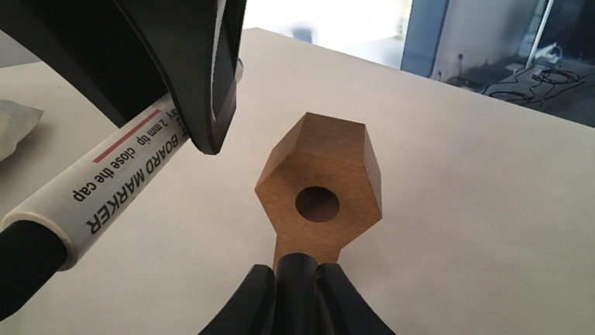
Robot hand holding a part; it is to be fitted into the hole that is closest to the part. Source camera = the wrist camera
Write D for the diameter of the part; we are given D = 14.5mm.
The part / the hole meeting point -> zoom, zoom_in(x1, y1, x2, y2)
zoom_in(150, 105, 380, 335)
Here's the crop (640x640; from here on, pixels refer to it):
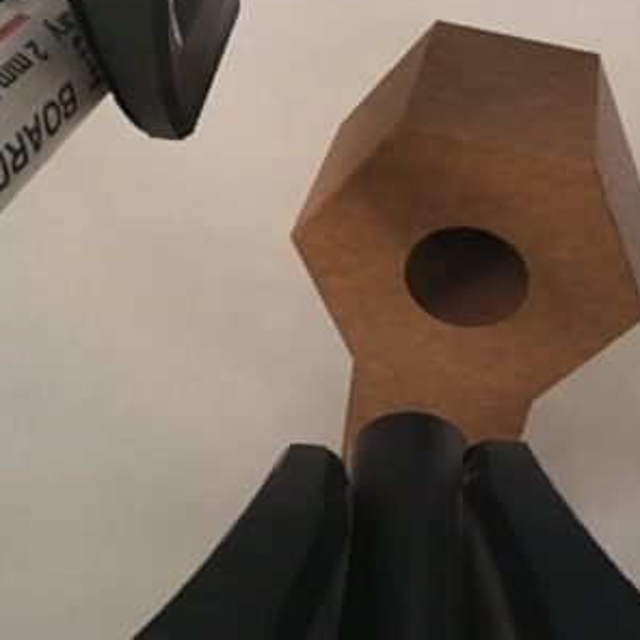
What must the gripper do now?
Swing the part's tail end 9° to the left, pivoting on its leading end. Move the part 2.3 mm to the right and 8.8 mm toward the viewer. Then slide it straight in.
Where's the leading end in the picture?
[410, 454]
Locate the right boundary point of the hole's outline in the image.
[528, 292]
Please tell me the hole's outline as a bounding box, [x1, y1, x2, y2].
[404, 226, 529, 327]
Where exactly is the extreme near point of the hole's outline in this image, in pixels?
[477, 228]
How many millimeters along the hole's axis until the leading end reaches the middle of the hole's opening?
23.9 mm
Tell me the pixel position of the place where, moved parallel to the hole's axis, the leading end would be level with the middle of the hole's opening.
[439, 325]
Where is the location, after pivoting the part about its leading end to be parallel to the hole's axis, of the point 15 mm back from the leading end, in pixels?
[387, 558]
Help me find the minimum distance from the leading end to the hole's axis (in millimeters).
9.1
